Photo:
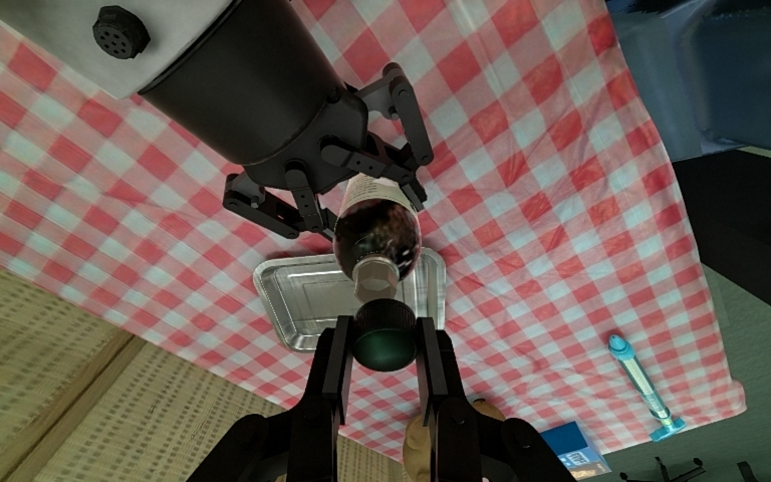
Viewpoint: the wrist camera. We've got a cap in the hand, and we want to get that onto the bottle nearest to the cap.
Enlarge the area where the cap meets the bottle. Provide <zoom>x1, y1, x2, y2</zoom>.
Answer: <zoom>290, 210, 460, 380</zoom>
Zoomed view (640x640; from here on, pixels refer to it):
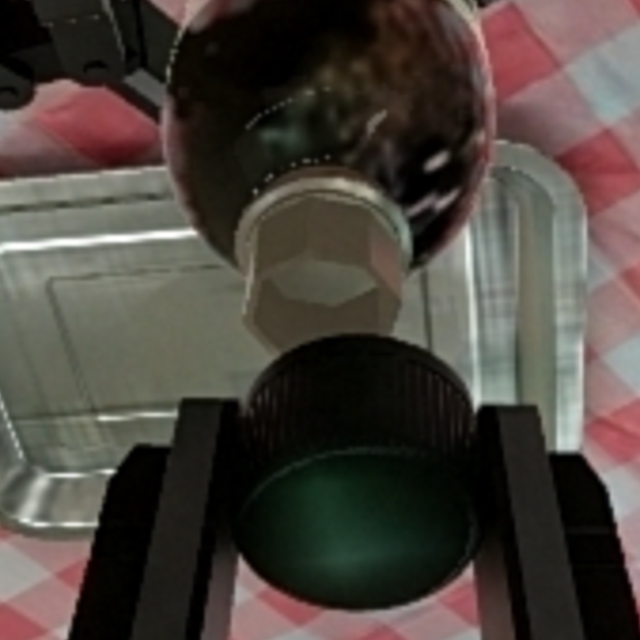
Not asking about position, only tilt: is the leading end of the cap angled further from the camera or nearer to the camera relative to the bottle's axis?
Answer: Further
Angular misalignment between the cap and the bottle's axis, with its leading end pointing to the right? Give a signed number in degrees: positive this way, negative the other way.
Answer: 1
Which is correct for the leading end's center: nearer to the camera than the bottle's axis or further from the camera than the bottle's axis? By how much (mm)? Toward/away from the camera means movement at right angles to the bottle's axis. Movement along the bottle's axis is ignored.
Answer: Nearer, 6 mm
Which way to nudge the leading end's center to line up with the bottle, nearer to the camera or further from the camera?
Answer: Further
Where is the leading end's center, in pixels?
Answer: (359, 422)
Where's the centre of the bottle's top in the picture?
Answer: (322, 313)
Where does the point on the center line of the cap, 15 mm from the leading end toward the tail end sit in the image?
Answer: (358, 518)
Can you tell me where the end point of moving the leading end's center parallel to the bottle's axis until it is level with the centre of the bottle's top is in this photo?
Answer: (357, 283)
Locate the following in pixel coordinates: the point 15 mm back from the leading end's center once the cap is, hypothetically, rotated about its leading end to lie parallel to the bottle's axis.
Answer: (359, 523)
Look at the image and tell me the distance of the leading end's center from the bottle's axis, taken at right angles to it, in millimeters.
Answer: 8 mm
